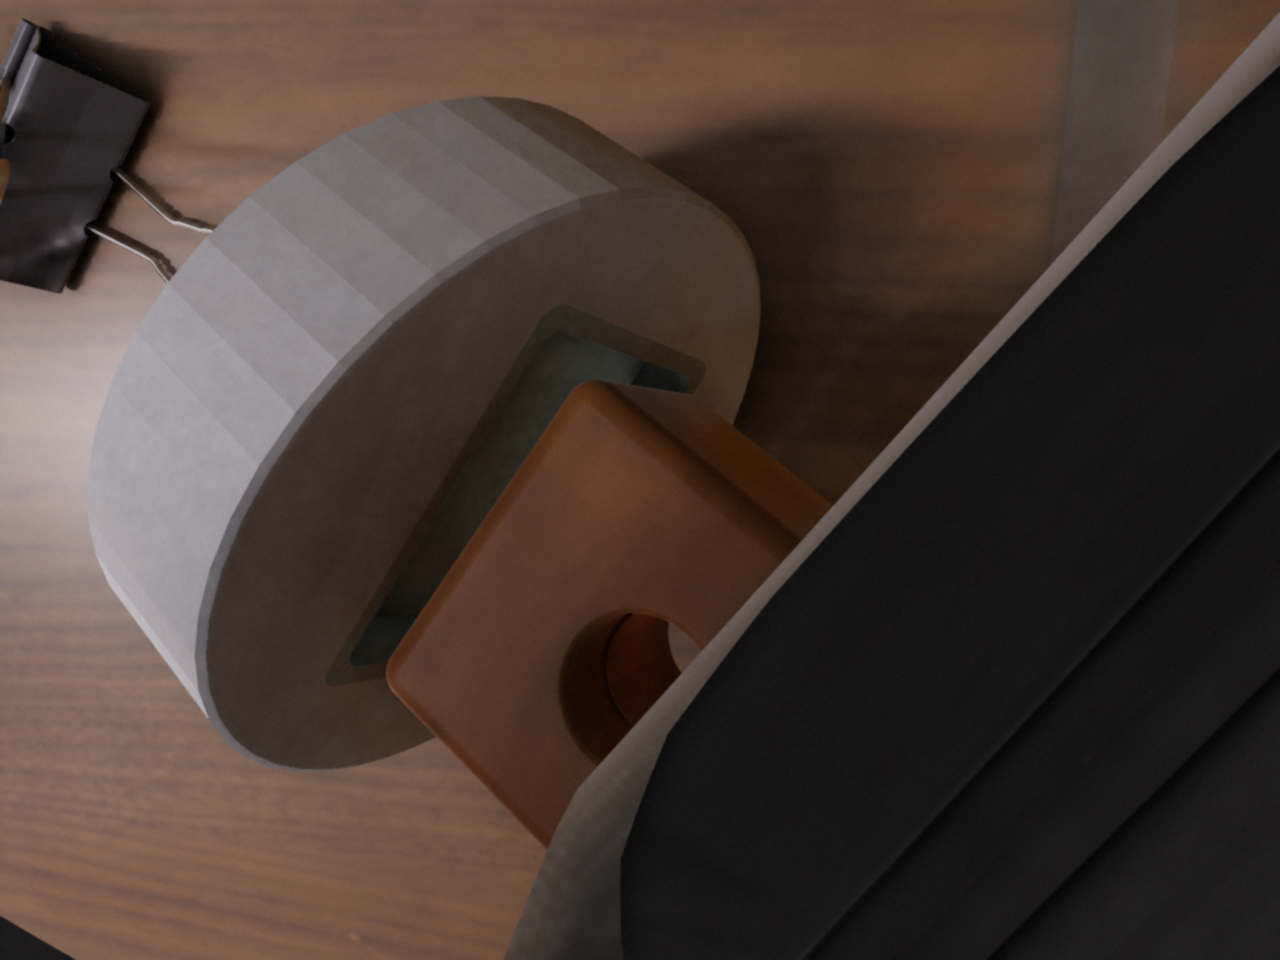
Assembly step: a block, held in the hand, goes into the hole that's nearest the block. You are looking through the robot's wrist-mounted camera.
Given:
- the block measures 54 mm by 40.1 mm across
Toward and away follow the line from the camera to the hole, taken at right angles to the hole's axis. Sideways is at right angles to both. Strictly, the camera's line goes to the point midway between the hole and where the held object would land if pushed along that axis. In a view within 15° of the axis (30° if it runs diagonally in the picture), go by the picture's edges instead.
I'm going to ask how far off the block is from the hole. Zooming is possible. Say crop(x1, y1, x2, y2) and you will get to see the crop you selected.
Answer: crop(140, 150, 760, 770)
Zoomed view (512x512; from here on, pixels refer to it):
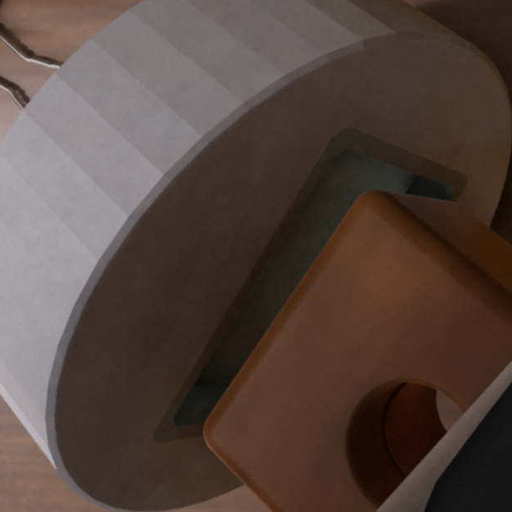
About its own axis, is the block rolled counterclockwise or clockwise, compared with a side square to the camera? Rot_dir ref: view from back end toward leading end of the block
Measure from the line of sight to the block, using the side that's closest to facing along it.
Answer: counterclockwise
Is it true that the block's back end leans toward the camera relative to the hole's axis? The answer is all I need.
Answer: no
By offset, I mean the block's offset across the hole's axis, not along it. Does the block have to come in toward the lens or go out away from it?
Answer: out
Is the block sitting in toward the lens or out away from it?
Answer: in
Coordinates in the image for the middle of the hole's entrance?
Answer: [324, 298]
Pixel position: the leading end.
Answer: [329, 305]
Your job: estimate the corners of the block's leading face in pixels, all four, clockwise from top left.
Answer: [361, 182], [446, 197], [306, 391], [192, 431]
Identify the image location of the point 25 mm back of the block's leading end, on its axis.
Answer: [430, 395]
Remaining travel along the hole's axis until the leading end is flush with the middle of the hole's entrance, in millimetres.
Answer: 4.3 mm
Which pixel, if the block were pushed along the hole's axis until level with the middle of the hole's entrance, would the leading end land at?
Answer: [314, 291]
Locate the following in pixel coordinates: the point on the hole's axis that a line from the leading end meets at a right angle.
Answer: [339, 312]
